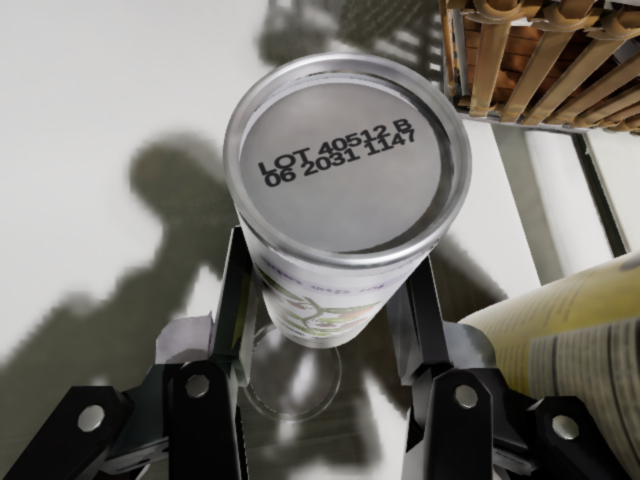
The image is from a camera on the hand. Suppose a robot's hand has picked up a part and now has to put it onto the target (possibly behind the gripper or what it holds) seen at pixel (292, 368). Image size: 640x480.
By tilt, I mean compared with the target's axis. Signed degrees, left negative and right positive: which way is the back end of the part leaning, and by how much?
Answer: -6.3°
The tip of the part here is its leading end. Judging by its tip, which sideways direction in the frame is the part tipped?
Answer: Right
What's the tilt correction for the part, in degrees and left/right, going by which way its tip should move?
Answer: 6.3° left
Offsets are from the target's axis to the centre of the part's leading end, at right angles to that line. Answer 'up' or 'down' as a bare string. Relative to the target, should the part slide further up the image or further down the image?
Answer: down
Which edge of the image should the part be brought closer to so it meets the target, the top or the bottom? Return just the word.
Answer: bottom
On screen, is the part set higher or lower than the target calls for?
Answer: higher
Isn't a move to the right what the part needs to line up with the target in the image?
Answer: No
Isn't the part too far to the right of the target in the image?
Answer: Yes
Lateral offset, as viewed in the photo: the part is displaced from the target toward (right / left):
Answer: Right
